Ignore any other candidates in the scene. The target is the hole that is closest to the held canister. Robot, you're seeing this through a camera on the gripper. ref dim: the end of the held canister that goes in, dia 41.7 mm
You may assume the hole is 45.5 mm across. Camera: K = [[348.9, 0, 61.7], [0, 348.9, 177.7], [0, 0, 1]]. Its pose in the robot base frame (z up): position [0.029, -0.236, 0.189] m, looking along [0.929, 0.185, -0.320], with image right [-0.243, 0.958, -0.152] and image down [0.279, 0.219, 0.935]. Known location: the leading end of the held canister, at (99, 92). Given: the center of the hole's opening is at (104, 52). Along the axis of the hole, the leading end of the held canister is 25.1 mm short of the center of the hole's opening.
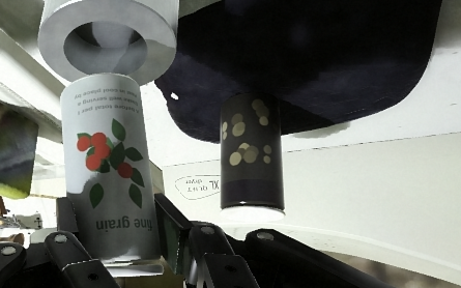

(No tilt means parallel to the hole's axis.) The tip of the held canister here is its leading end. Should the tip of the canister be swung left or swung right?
It should be swung right.
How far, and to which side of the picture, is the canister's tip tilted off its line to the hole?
11° to the left
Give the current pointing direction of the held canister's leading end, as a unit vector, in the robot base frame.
[-0.02, -0.20, -0.98]
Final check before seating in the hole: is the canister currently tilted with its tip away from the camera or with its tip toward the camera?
It is tilted with its tip 4° toward the camera.
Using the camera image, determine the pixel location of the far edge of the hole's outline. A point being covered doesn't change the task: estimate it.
(101, 77)
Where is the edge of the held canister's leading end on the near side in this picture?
(103, 71)
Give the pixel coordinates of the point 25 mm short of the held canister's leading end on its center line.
(103, 137)
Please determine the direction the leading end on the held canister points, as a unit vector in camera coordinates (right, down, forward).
[-0.04, -0.97, 0.25]
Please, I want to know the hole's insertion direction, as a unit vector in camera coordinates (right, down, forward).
[0.15, -0.94, 0.32]
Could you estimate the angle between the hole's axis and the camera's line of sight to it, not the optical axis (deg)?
51
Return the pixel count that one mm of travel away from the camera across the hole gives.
1.2
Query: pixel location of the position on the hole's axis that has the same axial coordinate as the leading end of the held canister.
(99, 92)
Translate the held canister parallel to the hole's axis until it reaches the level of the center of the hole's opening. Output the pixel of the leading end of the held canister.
(105, 53)
